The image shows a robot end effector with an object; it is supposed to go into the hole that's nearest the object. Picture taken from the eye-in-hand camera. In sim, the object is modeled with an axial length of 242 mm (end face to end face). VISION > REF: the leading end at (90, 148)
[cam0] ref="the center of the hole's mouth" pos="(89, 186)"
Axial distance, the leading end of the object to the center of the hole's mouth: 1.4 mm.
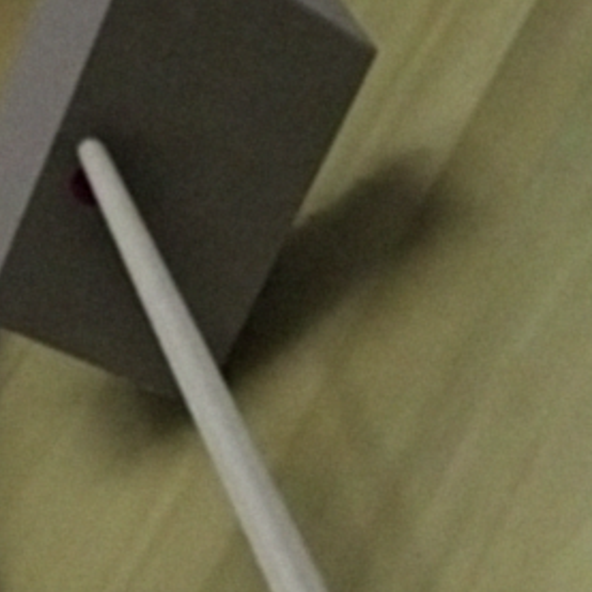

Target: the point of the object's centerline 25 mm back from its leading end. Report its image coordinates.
(138, 249)
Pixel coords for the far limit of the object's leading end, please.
(96, 161)
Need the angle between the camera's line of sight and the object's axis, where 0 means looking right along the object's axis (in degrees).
32
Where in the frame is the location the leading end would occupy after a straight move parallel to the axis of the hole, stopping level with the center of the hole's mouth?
(88, 144)
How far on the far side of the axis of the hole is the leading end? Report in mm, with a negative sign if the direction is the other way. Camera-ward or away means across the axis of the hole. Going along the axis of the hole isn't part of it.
-5.5
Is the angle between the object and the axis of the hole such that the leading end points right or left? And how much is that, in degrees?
0°
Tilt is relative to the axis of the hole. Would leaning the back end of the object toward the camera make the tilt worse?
No
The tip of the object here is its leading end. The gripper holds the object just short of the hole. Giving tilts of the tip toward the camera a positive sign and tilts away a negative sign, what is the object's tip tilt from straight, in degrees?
+9°
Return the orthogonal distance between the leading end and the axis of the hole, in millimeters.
6.0
